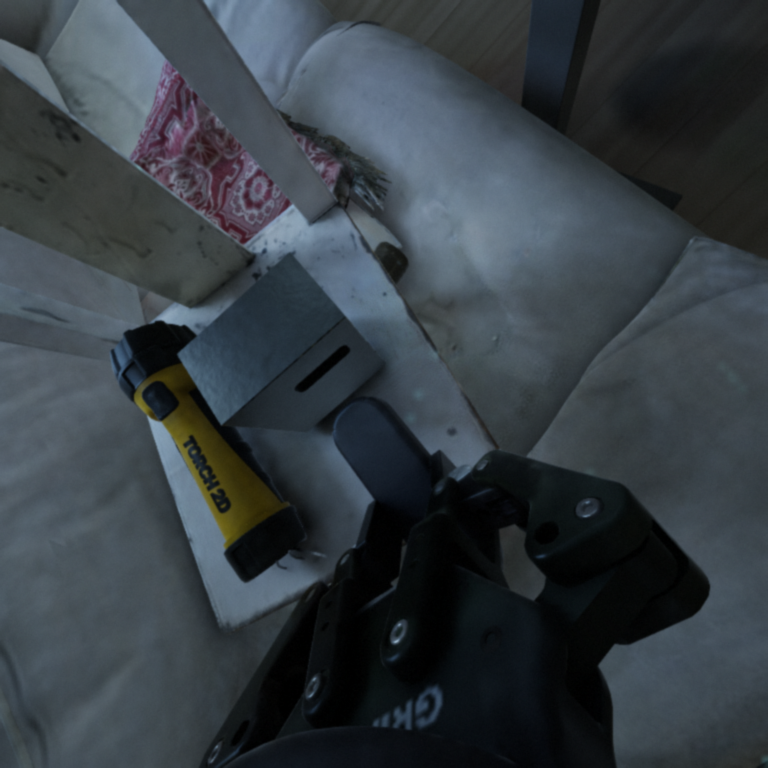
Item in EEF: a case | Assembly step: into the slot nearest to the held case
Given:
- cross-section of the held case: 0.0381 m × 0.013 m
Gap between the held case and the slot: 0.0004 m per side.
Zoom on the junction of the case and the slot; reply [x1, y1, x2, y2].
[220, 280, 510, 570]
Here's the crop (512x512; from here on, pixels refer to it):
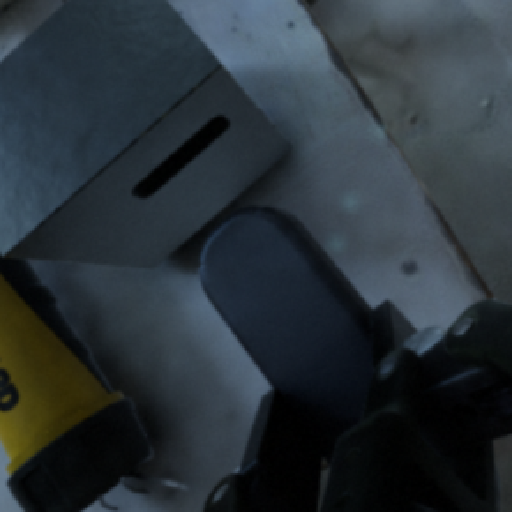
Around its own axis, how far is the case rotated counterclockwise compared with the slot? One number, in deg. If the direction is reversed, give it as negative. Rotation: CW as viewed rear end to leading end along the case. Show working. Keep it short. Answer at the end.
Across its leading end, its midline runs from (205, 241) to (243, 203)
Matched to the slot, that would run from (202, 241) to (246, 203)
So it's rolled about 14° counterclockwise
Answer: 14
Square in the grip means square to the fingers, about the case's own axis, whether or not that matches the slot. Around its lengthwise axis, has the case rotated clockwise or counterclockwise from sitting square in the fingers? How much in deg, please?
counterclockwise, 5°
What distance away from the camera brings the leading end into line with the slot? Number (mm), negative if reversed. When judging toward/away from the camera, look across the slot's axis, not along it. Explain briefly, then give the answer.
Leading end at (224, 222), slot at (181, 157)
Gap along the axis ≈ 25.0 mm
Pushed straight in, it lands at (179, 165)
Its miss has a component of 4.8 px farther from the camera
Scale that way ≈ 1.28 px/mm
Offset = 4.8 / 1.28 = 3.8 mm
Answer: -3.8
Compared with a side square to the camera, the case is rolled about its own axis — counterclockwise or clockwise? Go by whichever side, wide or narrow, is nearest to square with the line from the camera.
counterclockwise
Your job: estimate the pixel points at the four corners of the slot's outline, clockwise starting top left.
(126, 193), (219, 112), (233, 124), (146, 200)
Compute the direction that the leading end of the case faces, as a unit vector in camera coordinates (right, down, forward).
[-0.61, -0.74, 0.26]
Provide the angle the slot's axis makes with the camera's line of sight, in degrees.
65°
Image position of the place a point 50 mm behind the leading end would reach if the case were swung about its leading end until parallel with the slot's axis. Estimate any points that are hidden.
(323, 350)
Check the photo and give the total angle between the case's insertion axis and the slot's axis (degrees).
1°
